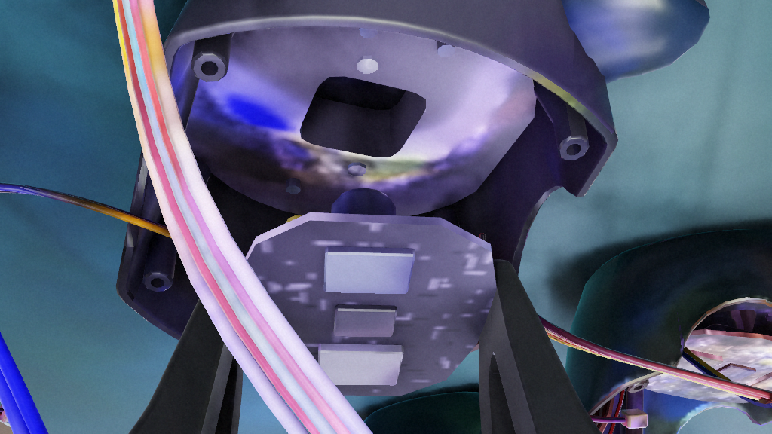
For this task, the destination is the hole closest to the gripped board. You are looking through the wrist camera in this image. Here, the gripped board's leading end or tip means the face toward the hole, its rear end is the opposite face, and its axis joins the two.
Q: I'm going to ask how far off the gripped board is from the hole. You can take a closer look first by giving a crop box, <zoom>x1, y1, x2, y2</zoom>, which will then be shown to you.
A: <zoom>180, 24, 590, 434</zoom>
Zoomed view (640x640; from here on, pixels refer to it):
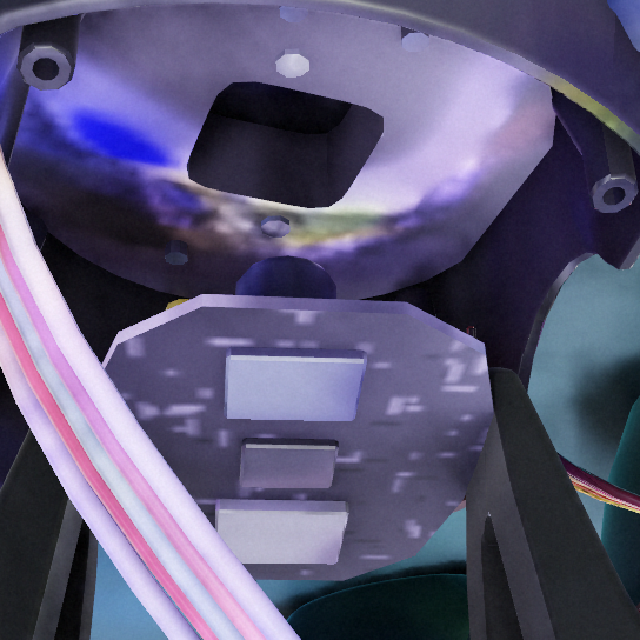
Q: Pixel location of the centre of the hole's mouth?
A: (283, 148)
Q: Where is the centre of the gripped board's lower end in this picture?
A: (285, 280)
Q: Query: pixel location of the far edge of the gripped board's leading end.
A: (285, 307)
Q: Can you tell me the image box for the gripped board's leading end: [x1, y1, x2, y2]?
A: [235, 251, 335, 306]
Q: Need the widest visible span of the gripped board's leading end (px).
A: 100 px
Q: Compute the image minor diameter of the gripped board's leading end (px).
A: 56 px
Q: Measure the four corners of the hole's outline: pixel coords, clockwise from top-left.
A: (225, 73), (396, 112), (334, 214), (177, 182)
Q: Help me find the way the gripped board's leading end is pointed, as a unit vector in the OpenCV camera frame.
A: [-0.02, -0.84, 0.55]
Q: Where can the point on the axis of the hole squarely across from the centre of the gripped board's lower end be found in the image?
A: (284, 256)
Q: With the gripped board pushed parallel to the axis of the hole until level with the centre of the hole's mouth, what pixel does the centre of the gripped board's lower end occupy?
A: (284, 173)
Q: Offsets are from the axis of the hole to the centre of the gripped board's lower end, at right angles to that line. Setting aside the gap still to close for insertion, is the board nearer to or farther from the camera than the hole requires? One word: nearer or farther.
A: farther
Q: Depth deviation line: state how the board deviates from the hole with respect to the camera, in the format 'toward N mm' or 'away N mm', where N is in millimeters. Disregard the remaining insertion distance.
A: away 5 mm
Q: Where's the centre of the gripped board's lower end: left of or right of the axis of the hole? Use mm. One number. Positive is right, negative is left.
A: 0
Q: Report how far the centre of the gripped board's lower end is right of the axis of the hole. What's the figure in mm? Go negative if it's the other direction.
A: 0
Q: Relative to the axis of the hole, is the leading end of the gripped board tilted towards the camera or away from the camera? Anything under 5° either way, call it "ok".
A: ok
